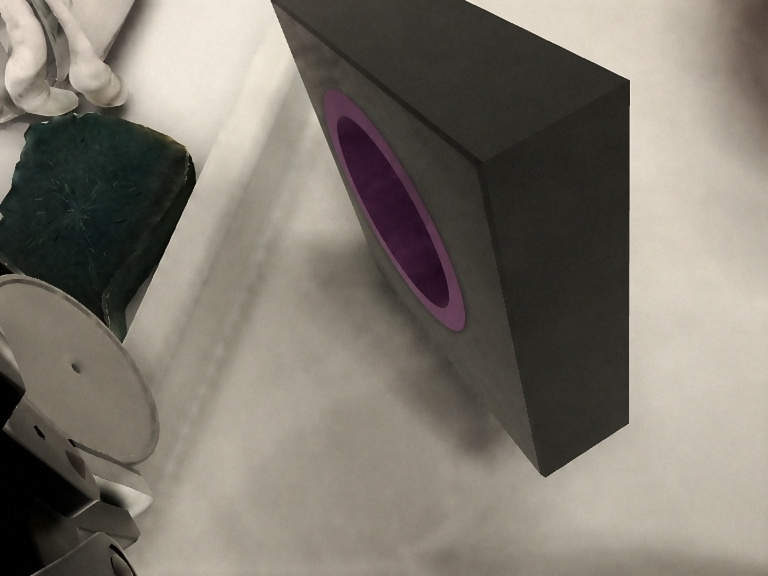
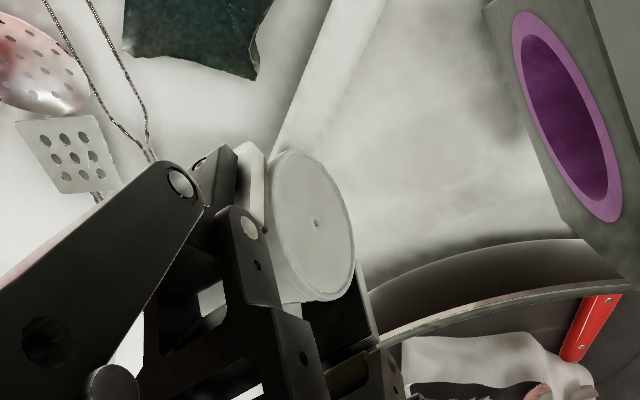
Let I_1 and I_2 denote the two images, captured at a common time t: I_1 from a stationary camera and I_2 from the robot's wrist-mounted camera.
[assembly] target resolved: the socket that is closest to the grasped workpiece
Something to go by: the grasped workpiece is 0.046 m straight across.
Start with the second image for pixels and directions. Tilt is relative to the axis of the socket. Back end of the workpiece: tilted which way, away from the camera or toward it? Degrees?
Away from the camera, 11°
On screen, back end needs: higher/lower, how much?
Lower, 5°
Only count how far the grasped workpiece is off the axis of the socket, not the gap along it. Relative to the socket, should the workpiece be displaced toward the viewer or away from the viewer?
Away from the viewer
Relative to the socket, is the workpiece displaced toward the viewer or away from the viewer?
Toward the viewer
